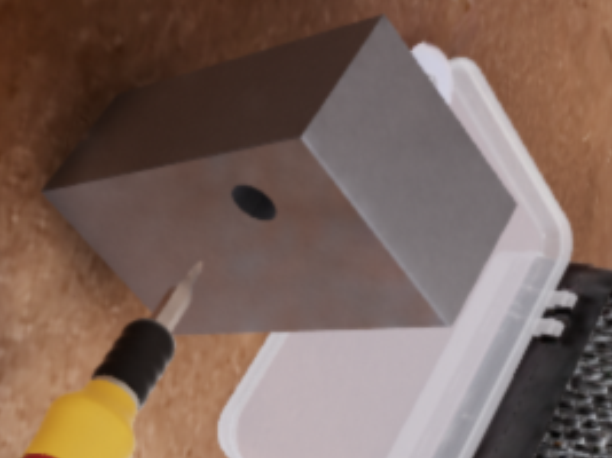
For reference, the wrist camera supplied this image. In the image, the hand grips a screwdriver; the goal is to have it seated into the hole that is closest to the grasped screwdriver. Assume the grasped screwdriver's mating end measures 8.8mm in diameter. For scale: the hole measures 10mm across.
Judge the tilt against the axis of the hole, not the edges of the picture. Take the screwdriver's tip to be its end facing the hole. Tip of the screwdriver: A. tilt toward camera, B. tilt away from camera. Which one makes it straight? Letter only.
A
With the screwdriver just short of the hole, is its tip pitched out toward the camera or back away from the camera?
Back away from the camera
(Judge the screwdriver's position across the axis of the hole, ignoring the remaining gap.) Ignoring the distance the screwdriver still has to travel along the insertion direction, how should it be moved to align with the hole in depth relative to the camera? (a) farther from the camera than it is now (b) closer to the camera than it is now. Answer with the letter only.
a
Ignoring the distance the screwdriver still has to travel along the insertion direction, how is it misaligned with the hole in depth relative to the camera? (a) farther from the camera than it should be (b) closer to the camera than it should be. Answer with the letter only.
b
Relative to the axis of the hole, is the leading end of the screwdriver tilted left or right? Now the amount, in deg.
Left, 1°
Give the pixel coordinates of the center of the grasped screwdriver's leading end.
[201, 262]
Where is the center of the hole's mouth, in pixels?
[253, 202]
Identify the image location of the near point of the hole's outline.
[261, 191]
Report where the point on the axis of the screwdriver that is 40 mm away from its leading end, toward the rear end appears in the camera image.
[100, 415]
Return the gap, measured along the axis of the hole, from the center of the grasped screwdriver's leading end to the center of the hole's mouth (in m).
0.021 m
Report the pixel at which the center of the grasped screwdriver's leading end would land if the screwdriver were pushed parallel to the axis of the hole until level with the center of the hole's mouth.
[254, 184]
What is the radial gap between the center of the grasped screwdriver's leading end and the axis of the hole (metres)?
0.006 m
